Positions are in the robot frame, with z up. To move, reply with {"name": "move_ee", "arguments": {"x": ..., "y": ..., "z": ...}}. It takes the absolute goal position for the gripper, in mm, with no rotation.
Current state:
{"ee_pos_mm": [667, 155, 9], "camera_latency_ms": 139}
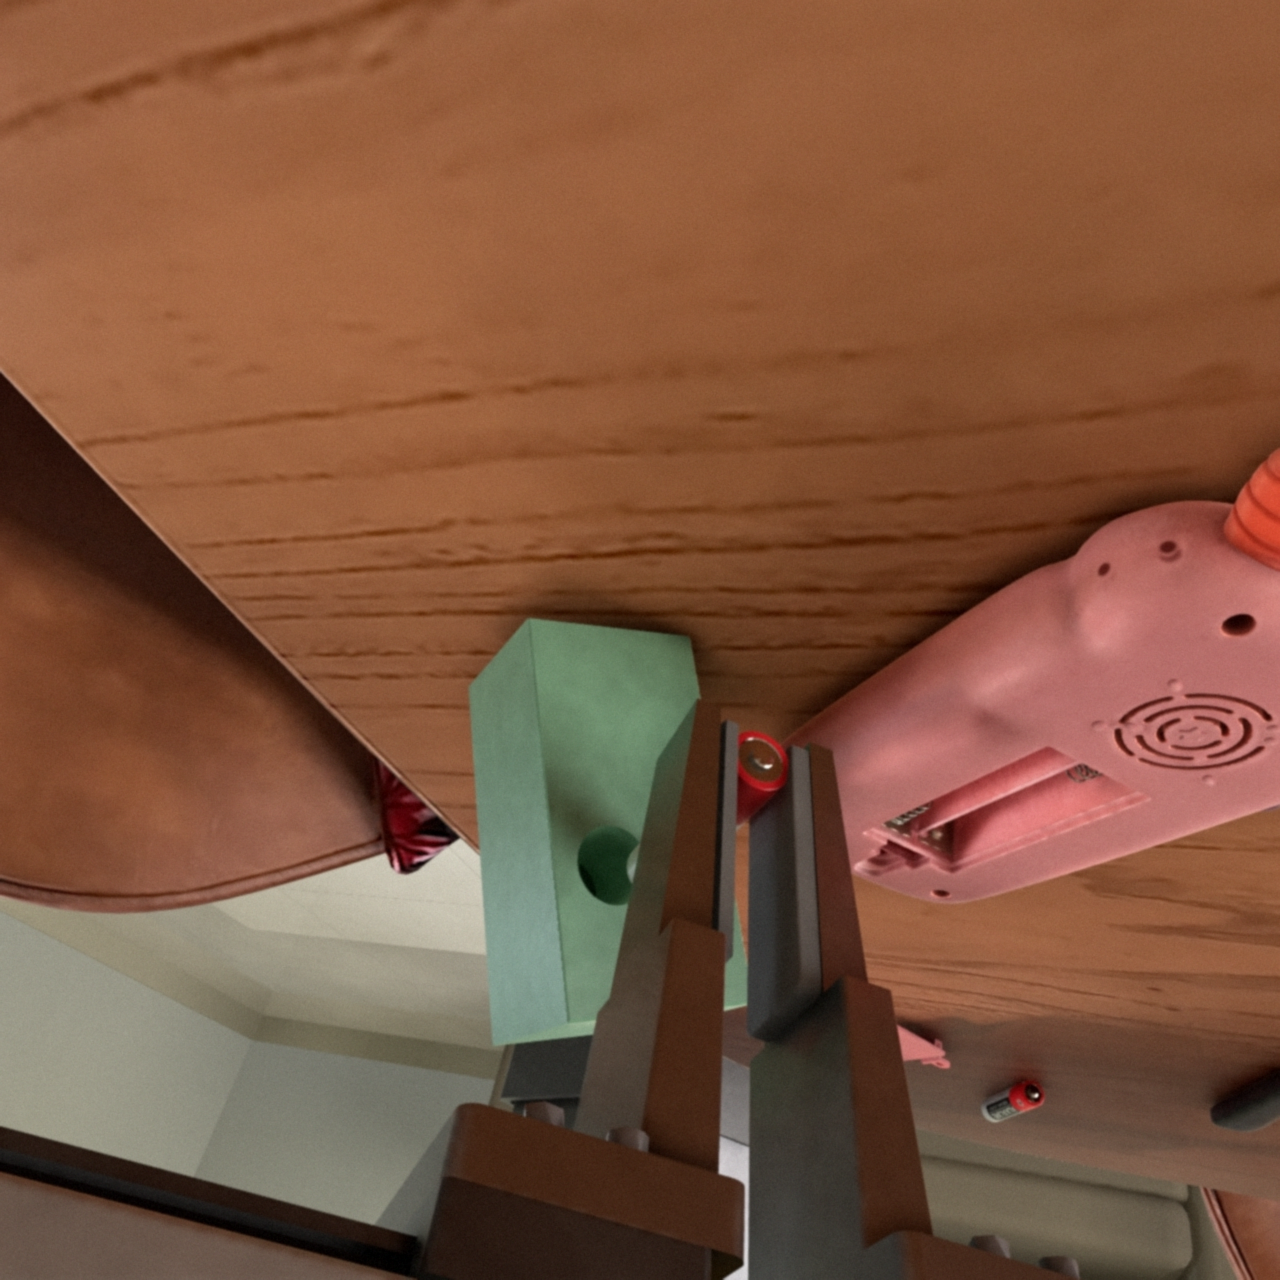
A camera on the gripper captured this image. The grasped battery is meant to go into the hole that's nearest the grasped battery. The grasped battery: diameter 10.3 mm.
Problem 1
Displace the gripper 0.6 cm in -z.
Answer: {"name": "move_ee", "arguments": {"x": 667, "y": 155, "z": 3}}
